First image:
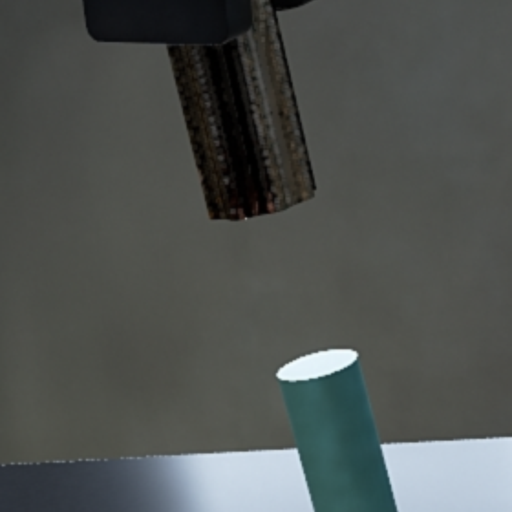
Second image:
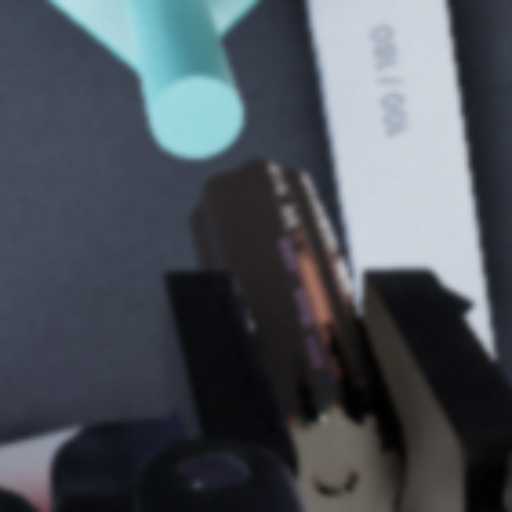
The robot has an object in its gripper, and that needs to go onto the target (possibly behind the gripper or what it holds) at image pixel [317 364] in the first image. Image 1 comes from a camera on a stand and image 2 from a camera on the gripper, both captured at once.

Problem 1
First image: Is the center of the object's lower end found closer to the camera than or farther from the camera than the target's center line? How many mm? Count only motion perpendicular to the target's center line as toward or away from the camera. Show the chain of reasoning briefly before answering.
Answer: The first image: leading end at (263, 203), target at (317, 364)
The second image: leading end at (256, 218), target at (196, 117)
Let g be the gap along the axis, d the offset away from the first image's camera, and s the offset to the right in the first image
s ≈ -1.5 mm
In the first image it looks 23.1 mm out along the axis: 0.96 g + 0.28 d = 23.1
In the second image it looks 3.6 mm across the axis (right is positive): -0.95 d - 0.31 s = 3.6
Solving: g = 25.0 mm, d = -3.3 mm
Answer: 3.3 mm closer
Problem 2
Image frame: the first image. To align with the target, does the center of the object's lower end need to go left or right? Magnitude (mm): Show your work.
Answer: Leading end at (263, 203), target at (317, 364)
Gap along the axis ≈ 25.0 mm
Pushed straight on, it lands at (308, 373)
Its miss has a component of 10.3 px left
Scale that way ≈ 7.08 px/mm
Offset = 10.3 / 7.08 = 1.5 mm
Answer: 1.5 mm right
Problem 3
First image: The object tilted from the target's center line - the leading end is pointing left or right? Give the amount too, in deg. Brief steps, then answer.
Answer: Leading end at (263, 203)
20 mm back along its center line: (228, 57)
If it were straight, that would be at (224, 58)
The difference has a component of 3.9 px right
At about 7.56 px/mm, that's 3.9 / 7.56 = 0.5 mm
Its tail end leans asin(0.5 / 20) = 1° that way, so its leading end points left
Answer: 1° left
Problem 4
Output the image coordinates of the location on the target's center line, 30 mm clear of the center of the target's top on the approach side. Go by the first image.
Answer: (263, 161)
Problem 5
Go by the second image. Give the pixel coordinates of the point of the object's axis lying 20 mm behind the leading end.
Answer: (287, 319)
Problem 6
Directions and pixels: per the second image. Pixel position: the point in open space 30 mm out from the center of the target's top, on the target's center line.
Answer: (231, 247)
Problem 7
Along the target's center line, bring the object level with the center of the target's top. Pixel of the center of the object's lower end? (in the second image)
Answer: (224, 113)
